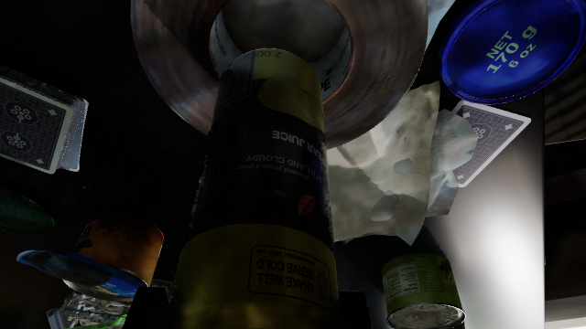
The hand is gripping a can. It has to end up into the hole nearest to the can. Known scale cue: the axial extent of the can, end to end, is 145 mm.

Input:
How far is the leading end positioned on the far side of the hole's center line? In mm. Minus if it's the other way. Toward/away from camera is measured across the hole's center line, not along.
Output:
16.6
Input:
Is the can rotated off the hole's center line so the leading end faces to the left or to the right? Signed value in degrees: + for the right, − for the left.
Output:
-1.7
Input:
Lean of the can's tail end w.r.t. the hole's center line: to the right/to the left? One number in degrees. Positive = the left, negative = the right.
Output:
-1.7
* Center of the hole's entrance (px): [279, 56]
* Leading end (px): [271, 86]
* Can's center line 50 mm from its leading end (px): [266, 150]
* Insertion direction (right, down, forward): [0.03, -0.73, 0.68]
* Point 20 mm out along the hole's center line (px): [277, 77]
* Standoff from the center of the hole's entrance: 5.1 mm
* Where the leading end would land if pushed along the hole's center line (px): [271, 81]
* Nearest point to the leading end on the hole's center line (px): [279, 61]
